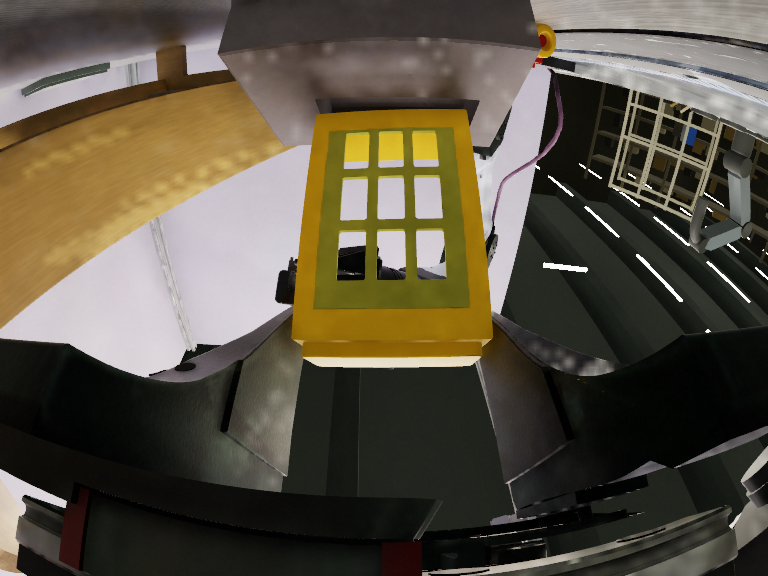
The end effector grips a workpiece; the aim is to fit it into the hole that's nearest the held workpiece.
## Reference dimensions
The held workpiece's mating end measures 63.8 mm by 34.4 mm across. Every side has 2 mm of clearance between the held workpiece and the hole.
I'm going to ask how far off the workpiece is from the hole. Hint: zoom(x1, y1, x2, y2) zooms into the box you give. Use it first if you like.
zoom(140, 0, 570, 430)
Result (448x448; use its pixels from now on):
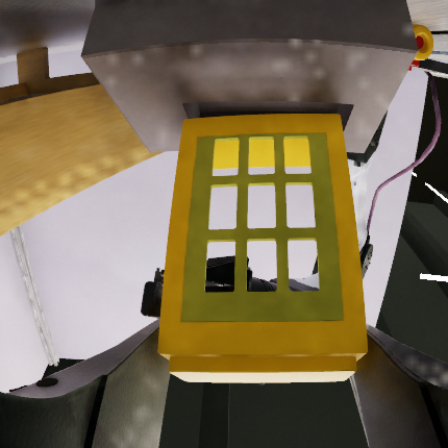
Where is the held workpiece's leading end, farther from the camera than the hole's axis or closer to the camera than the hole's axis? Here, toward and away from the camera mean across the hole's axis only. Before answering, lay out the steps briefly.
Leading end at (262, 141), hole at (267, 123)
Gap along the axis ≈ 6.6 mm
Pushed straight in, it lands at (262, 128)
Its miss has a component of 4.2 px farther from the camera
Scale that way ≈ 1.06 px/mm
Offset = 4.2 / 1.06 = 4.0 mm
Answer: Farther
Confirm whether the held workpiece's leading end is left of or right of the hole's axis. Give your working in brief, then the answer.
Leading end at (262, 141), hole at (267, 123)
Gap along the axis ≈ 6.6 mm
Pushed straight in, it lands at (262, 128)
Its miss has a component of 4.8 px left
Scale that way ≈ 2.31 px/mm
Offset = 4.8 / 2.31 = 2.1 mm
Answer: Left
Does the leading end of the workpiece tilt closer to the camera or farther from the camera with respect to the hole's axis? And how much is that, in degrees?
Farther, 15 deg
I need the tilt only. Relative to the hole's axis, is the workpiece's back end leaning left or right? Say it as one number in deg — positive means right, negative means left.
+1
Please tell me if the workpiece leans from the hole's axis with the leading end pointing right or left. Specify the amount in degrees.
Left, 1 deg
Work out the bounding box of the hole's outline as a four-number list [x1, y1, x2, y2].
[180, 103, 354, 145]
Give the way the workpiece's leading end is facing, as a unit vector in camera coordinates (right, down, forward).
[0.01, -0.95, 0.31]
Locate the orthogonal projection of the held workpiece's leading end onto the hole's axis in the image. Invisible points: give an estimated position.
(267, 137)
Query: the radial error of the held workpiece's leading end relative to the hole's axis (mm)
4.5 mm
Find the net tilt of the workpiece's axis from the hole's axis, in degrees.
15 deg
